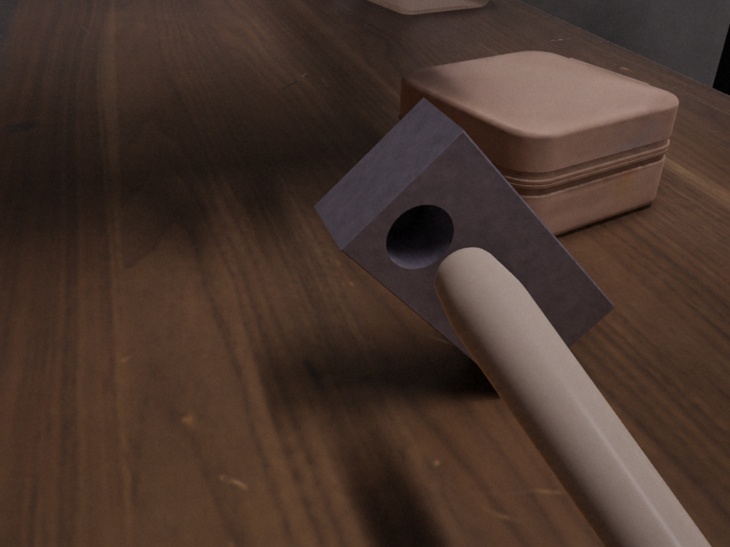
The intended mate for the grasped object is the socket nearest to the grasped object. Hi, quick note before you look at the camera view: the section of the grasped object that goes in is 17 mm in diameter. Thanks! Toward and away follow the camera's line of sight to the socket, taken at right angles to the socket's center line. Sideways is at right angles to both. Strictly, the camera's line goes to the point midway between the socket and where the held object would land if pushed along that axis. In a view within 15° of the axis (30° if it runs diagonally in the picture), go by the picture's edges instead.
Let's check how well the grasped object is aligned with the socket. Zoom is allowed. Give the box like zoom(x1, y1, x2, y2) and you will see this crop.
zoom(270, 110, 680, 520)
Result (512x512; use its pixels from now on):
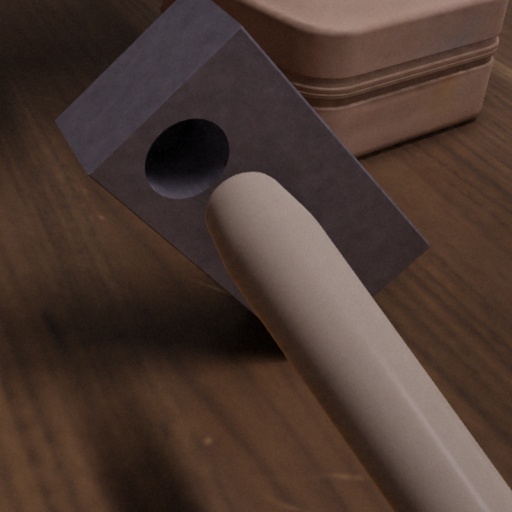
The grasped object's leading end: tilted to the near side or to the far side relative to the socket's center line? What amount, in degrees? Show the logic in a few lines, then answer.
Leading end at (236, 197)
50 mm back along its center line: (388, 411)
If it were straight, that would be at (392, 382)
The difference has a component of 22.8 px to the far side
At about 4.38 px/mm, that's 22.8 / 4.38 = 5.2 mm
Its back end leans asin(5.2 / 50) = 6° that way, so its leading end points to the near side
Answer: Near side, 6°
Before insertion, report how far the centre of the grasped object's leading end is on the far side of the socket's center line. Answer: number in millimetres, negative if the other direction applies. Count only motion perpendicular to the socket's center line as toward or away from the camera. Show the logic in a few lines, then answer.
Leading end at (236, 197), socket at (187, 159)
Gap along the axis ≈ 22.6 mm
Pushed straight in, it lands at (188, 140)
Its miss has a component of 14.1 px to the near side
Scale that way ≈ 4.03 px/mm
Offset = 14.1 / 4.03 = 3.5 mm
Answer: -3.5
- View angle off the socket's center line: 37°
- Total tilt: 7°
